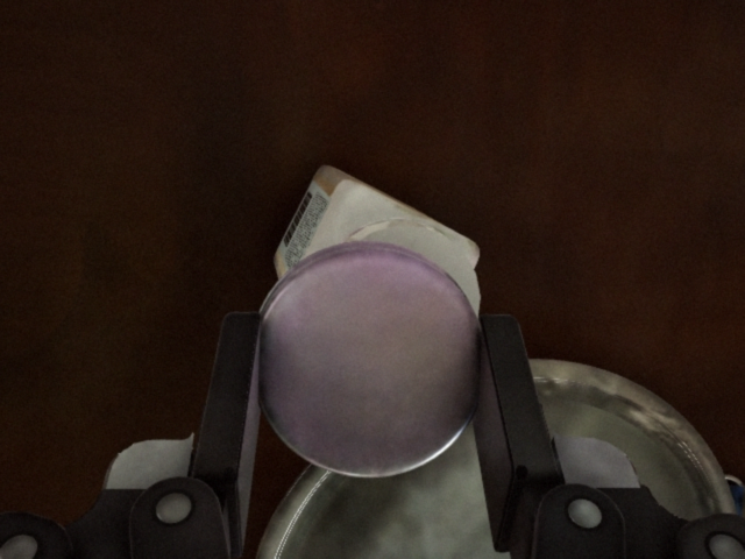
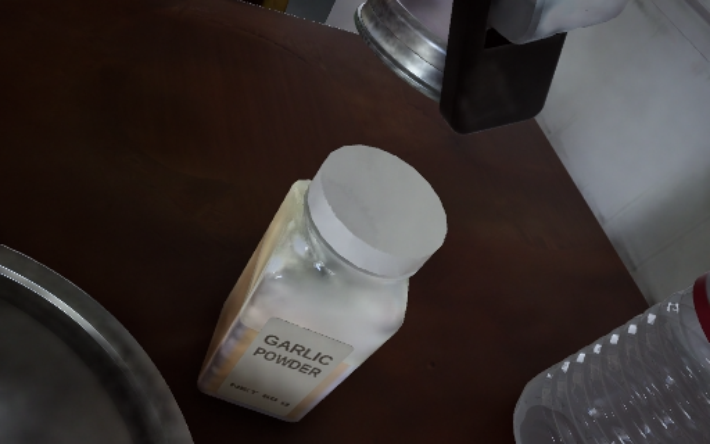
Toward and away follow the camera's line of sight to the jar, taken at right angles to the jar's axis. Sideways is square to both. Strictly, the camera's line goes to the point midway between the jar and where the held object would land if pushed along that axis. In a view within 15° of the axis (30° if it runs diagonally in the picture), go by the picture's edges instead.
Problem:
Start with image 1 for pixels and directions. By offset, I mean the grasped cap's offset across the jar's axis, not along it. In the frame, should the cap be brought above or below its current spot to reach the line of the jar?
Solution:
Above
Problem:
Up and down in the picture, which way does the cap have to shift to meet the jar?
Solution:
Up
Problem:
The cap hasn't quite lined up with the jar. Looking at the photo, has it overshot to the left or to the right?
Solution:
It has overshot to the left.
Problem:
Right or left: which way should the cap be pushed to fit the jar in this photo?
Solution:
It should be pushed to the right.
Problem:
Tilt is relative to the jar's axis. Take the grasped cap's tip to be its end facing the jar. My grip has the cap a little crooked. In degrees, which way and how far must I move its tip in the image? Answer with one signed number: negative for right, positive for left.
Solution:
5.5°
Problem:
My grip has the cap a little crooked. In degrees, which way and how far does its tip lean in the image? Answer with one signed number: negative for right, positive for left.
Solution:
-5.5°
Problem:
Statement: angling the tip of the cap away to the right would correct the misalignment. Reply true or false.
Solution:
false
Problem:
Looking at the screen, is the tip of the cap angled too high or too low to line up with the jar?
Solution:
Too low
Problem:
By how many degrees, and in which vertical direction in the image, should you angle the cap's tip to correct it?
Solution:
3.9° up
